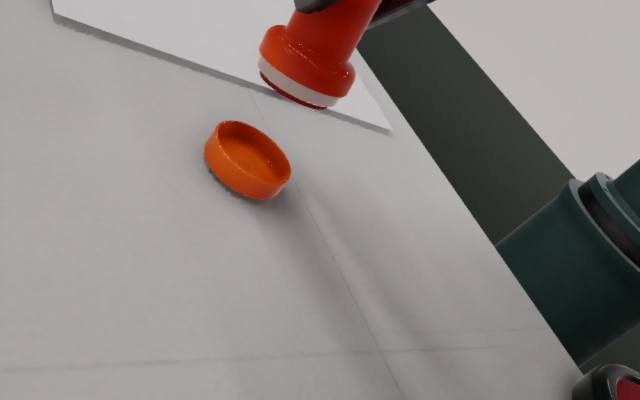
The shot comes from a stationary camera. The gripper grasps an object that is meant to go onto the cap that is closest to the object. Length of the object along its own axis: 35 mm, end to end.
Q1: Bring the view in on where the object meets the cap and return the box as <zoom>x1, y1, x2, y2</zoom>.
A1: <zoom>150, 0, 480, 330</zoom>
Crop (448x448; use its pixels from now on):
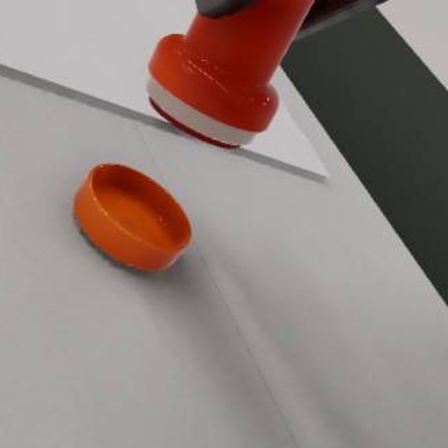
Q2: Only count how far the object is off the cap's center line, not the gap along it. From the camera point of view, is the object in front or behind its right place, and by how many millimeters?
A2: In front, 1.1 mm
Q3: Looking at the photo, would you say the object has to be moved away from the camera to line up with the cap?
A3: Yes
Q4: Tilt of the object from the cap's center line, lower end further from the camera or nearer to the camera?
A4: Nearer
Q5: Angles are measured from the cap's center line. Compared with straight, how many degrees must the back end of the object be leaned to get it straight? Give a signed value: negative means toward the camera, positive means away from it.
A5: -5°
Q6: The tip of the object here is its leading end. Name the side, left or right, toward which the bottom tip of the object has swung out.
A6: right
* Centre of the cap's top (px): [142, 205]
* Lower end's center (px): [195, 120]
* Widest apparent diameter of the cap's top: 122 px
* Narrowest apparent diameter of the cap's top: 59 px
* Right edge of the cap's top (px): [190, 241]
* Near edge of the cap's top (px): [123, 230]
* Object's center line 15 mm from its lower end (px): [231, 51]
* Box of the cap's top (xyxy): [88, 162, 192, 250]
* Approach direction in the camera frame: [-0.58, 0.66, 0.48]
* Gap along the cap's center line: 22.6 mm
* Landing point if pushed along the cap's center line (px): [134, 202]
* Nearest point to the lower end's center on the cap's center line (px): [203, 124]
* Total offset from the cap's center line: 2.1 mm
